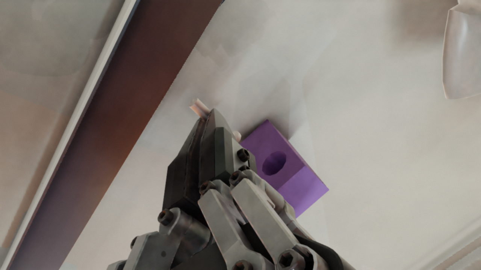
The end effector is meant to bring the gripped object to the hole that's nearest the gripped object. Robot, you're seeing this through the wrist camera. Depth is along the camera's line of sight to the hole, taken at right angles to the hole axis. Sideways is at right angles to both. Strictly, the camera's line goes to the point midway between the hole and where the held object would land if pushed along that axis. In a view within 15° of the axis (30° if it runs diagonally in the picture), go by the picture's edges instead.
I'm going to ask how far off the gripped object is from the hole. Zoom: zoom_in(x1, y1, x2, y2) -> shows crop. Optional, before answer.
zoom_in(170, 100, 320, 250)
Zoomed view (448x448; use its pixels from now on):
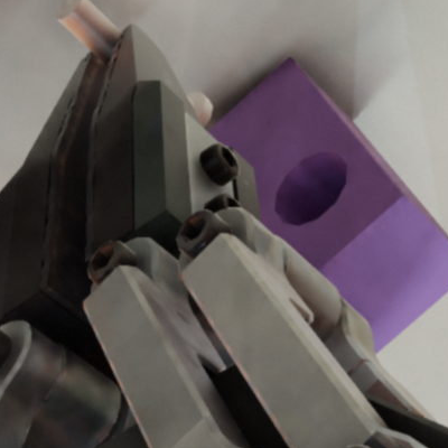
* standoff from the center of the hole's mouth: 26.8 mm
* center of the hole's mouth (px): [310, 187]
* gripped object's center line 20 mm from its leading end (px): [111, 46]

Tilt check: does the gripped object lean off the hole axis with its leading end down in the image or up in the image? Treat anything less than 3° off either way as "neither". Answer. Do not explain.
neither

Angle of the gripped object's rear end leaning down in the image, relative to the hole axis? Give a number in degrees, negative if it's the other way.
-1
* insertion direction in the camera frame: [0.62, 0.58, 0.53]
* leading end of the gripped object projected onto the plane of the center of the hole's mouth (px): [282, 207]
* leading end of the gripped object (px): [189, 122]

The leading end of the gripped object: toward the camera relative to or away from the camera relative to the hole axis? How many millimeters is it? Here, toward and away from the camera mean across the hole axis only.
away, 2.1 mm

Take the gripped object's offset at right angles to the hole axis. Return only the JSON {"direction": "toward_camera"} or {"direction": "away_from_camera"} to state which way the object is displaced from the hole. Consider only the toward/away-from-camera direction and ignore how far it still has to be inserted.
{"direction": "away_from_camera"}

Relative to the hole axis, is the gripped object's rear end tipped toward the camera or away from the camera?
away

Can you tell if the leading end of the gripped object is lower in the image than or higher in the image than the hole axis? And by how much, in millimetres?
lower, 6.0 mm

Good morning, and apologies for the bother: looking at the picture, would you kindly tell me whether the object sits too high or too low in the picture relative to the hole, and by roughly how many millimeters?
Too low, by 6.0 mm
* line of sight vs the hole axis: 52°
